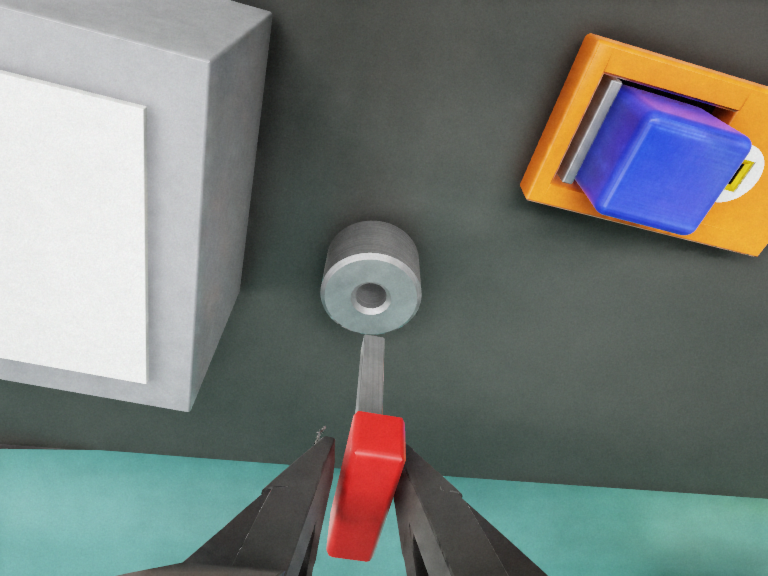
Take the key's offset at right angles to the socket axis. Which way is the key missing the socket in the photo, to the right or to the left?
It's missing it to the right.

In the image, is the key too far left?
No

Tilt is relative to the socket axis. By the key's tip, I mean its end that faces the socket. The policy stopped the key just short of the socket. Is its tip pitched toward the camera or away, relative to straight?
Its tip is pitched away from the camera.

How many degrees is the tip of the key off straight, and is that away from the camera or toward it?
3.8°, away from the camera

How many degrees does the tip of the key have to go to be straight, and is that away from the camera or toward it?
3.8°, toward the camera

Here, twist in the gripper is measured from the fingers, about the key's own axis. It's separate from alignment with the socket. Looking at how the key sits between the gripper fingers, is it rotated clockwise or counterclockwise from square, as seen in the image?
Clockwise

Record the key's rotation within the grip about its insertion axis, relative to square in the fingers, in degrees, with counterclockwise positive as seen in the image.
-5.9°

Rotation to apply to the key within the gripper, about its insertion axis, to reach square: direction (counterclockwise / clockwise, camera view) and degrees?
counterclockwise, 5.9°
